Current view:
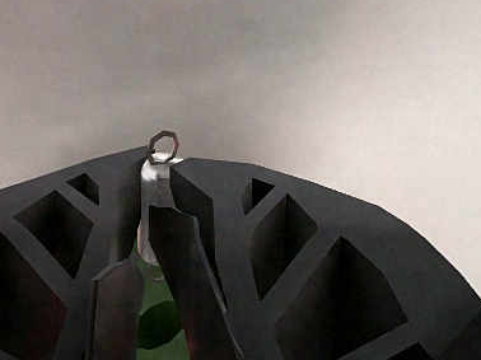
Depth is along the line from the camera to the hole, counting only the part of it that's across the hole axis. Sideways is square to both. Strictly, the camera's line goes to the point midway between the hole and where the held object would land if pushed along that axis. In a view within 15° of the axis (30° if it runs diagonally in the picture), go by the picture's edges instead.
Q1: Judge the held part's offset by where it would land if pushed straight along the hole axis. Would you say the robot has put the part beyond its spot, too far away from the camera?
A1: Yes

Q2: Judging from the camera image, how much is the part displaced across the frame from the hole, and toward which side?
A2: 3.5 mm toward the right

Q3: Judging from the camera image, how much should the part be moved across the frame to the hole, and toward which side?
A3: 3.5 mm toward the left

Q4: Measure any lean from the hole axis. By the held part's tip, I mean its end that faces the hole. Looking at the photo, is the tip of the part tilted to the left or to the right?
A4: To the left.
